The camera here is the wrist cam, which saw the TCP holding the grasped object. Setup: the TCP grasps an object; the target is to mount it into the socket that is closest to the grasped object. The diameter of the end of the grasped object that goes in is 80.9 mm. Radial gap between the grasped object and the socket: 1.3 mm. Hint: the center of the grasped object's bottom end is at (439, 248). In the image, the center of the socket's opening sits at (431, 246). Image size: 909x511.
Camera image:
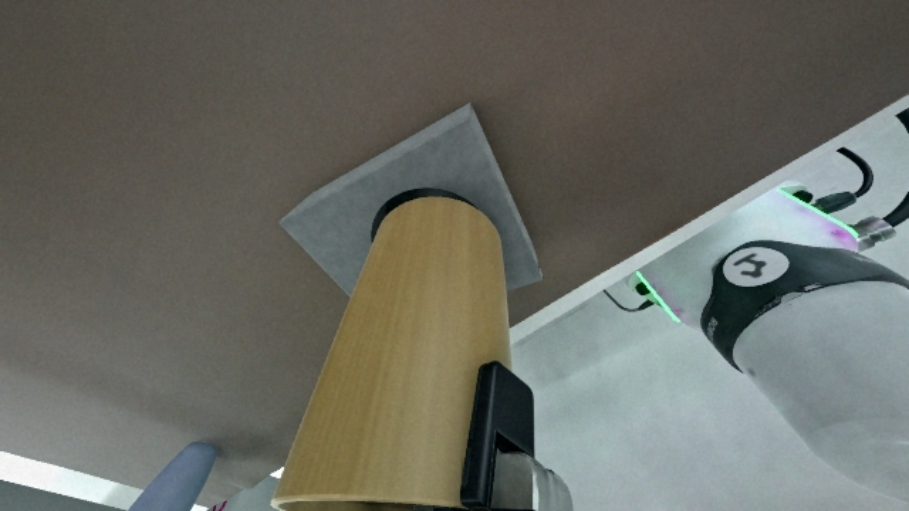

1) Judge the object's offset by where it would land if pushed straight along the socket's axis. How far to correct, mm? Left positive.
5.2 mm

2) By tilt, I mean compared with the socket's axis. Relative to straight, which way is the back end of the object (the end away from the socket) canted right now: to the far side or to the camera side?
Far side

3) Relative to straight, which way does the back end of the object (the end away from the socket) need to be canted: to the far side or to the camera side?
Camera side

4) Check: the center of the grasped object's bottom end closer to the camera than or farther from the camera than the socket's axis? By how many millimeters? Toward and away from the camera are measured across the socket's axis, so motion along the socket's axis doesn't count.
Closer, 4.0 mm

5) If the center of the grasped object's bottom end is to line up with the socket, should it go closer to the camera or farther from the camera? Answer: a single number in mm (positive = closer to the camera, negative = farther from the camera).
-4.0

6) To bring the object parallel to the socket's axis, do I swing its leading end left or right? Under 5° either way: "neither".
neither

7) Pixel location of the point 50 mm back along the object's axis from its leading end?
(430, 310)

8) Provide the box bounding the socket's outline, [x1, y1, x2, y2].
[371, 187, 493, 292]

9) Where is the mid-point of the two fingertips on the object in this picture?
(495, 382)

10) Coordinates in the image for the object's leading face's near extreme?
(450, 196)

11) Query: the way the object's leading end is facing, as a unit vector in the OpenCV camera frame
[0.05, -0.68, 0.73]

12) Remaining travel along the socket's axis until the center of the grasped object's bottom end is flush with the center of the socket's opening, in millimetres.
6.6 mm

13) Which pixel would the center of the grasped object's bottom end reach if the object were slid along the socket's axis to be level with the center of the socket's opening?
(440, 243)
